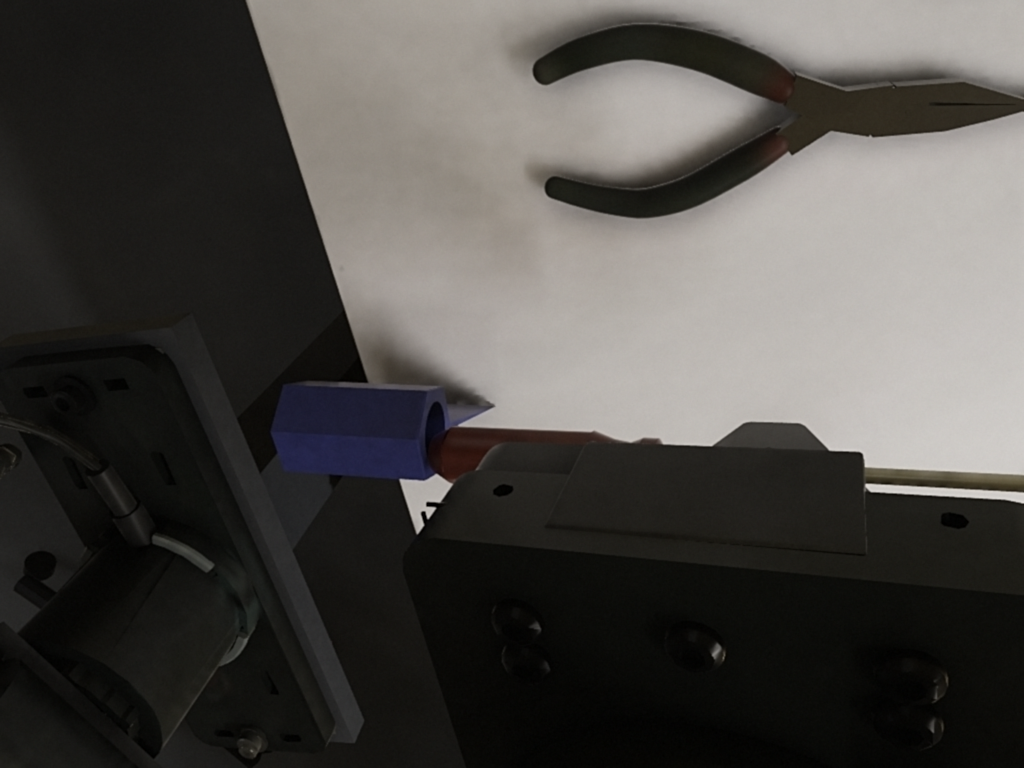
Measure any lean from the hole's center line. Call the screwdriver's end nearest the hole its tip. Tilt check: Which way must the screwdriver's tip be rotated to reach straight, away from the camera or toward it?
The tip must be rotated 11° toward the camera.
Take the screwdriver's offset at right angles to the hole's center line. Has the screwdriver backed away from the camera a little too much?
No
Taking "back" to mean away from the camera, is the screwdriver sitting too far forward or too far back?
too far forward
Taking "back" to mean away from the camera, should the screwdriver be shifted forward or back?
back
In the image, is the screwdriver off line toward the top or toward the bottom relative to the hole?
Toward the bottom
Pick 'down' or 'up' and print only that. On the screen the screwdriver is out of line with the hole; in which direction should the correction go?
up
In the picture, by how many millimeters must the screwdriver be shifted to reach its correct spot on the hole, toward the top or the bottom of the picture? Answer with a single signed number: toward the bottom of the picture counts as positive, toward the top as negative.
-5 mm
